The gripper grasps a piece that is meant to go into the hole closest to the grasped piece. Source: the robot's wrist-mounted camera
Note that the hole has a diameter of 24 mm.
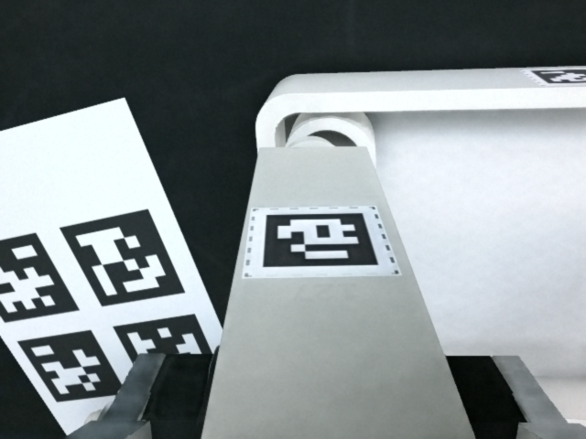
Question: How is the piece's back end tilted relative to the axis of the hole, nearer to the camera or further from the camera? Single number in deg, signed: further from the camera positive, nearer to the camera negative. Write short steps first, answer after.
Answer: If it were straight, the piece would be seen about 22° from end-on
It's seen about 21° from end-on
Its back end leans 22 - 21 = 1° nearer to the camera, so its leading end points further from the camera
So: -1
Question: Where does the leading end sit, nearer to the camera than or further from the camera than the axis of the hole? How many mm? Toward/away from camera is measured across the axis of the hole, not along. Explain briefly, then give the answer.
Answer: Leading end at [310, 163], hole at [327, 163]
Gap along the axis ≈ 6.1 mm
Pushed straight in, it lands at [312, 157]
Its miss has a component of 3.7 px nearer to the camera
Scale that way ≈ 2.69 px/mm
Offset = 3.7 / 2.69 = 1.4 mm
So: nearer, 1.4 mm
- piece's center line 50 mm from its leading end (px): [315, 236]
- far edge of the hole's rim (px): [321, 194]
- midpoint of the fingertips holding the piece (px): [325, 389]
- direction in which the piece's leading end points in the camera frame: [0.01, -0.46, 0.89]
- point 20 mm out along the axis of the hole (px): [323, 187]
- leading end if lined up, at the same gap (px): [326, 170]
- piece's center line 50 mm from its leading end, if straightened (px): [293, 237]
